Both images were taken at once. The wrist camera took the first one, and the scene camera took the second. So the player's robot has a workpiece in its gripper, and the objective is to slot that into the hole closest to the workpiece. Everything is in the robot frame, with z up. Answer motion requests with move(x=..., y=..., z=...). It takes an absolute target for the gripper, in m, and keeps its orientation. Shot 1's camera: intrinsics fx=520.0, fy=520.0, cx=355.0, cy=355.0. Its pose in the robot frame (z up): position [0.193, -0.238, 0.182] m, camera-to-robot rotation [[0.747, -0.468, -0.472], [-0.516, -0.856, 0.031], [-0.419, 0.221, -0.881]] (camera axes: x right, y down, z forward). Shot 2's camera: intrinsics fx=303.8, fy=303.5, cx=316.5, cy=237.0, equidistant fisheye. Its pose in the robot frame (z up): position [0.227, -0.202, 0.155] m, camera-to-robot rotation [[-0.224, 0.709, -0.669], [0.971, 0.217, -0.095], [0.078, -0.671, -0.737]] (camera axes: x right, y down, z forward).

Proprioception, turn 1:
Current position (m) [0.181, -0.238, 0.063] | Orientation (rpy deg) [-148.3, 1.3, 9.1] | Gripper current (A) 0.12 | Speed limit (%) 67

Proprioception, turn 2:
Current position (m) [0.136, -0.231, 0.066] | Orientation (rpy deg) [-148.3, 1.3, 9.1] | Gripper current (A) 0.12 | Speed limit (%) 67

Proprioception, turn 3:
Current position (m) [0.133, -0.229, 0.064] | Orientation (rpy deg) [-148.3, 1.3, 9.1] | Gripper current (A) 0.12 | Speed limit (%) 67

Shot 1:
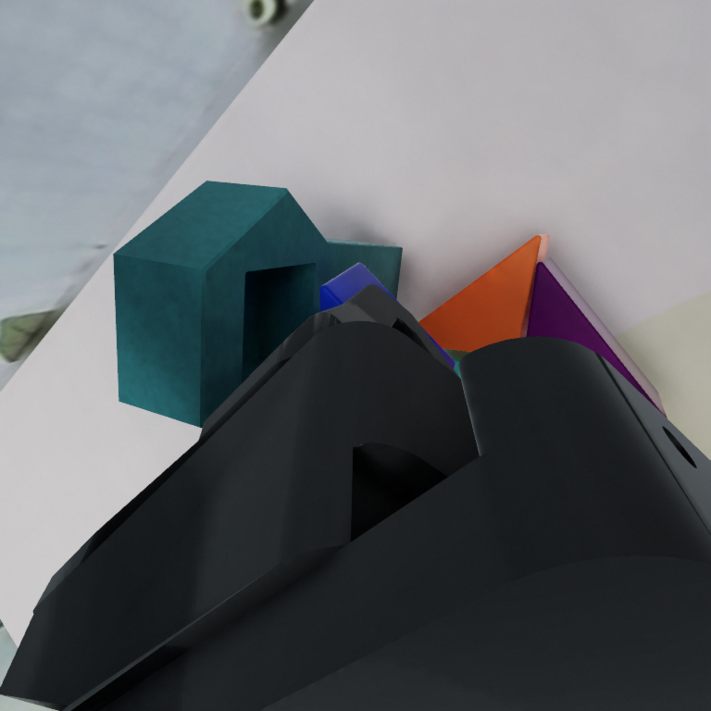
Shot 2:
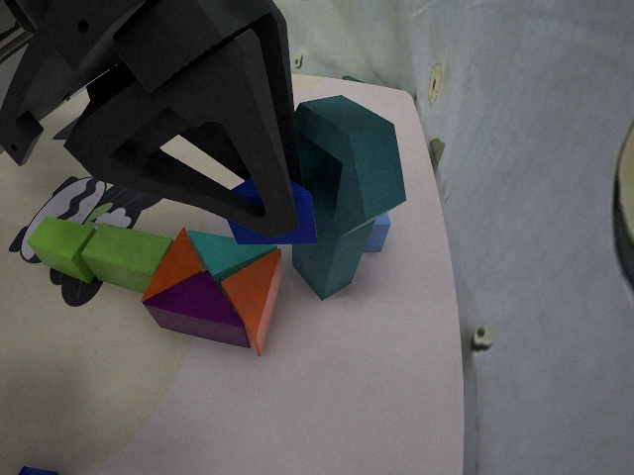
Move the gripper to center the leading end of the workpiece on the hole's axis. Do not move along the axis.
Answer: move(x=0.133, y=-0.229, z=0.075)
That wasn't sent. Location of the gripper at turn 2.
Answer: [0.136, -0.231, 0.066]
